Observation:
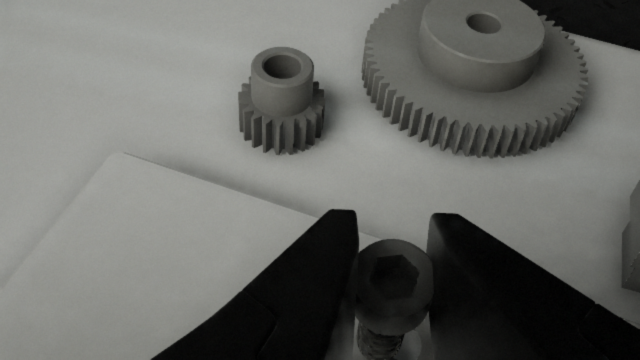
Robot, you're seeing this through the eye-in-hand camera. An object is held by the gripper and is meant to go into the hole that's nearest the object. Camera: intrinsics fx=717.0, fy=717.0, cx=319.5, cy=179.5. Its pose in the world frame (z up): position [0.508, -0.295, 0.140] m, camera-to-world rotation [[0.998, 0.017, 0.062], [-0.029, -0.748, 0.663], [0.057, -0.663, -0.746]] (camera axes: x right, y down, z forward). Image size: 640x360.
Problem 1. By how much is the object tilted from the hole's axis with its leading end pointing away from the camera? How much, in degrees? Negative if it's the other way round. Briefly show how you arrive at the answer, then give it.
If it were straight, the object would be seen about 30° from end-on
It's seen about 19° from end-on
Its top leans 30 - 19 = 11° nearer to the camera, so its leading end points further from the camera
So: 11
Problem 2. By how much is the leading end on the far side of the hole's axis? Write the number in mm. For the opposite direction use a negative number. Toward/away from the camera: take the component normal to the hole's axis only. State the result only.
-5.1
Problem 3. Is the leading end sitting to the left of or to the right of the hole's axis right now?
Left
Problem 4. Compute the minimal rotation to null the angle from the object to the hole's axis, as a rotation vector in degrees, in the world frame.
[-11, 3, 0]
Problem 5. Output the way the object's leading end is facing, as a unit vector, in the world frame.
[0.05, 0.18, -0.98]
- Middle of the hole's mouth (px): (397, 343)
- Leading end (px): (378, 340)
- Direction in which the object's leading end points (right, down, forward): [-0.01, 0.51, 0.86]
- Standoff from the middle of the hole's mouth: 8.0 mm
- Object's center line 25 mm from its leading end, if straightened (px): (398, 257)
